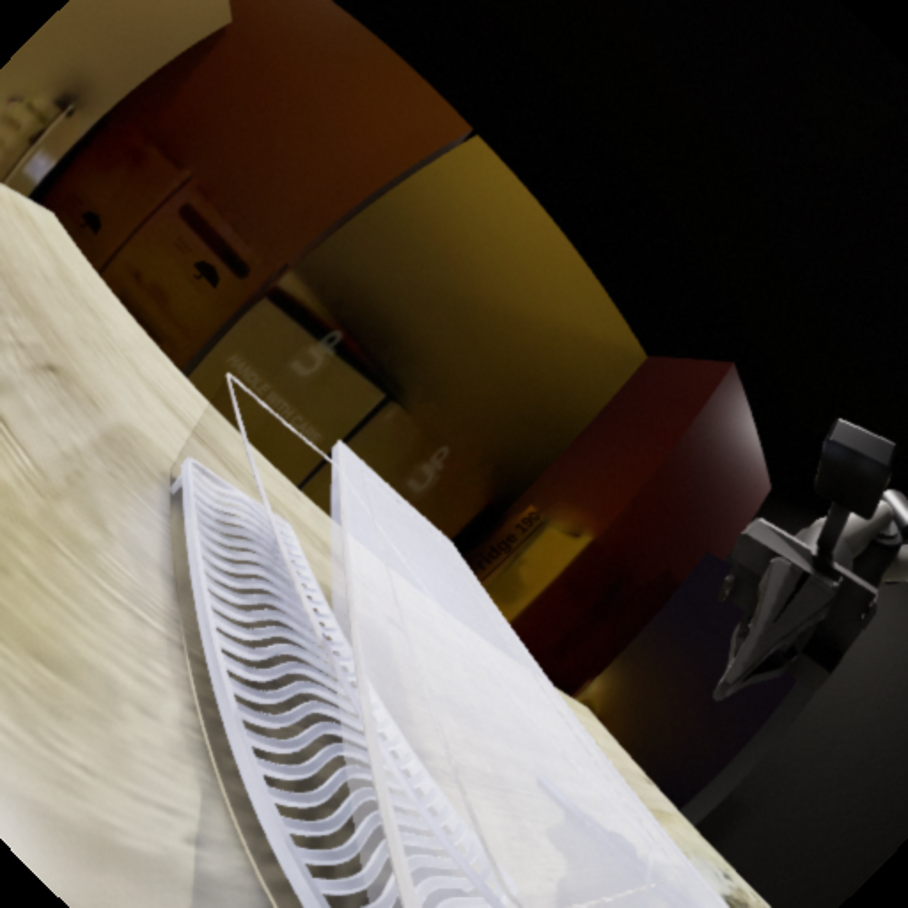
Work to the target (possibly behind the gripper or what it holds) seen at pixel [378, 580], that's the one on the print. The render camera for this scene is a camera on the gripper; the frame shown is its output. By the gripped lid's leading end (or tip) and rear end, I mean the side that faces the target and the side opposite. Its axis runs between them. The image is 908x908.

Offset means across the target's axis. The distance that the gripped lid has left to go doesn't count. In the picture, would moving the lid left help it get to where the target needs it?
Yes
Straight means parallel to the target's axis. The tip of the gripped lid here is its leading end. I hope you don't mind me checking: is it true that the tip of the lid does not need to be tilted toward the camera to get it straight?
No
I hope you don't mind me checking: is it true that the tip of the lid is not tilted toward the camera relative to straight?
Yes
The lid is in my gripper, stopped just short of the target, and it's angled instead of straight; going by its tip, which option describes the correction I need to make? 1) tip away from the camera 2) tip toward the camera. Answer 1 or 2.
2
